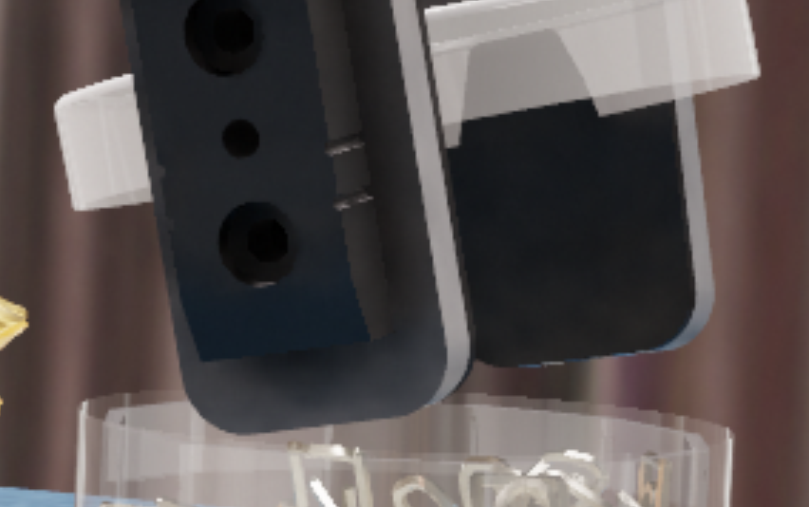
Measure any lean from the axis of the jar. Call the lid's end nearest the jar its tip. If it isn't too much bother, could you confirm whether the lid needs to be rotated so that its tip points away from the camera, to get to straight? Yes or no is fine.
Yes

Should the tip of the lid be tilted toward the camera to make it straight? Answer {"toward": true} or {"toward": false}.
{"toward": false}

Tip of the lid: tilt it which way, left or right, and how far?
14° to the left
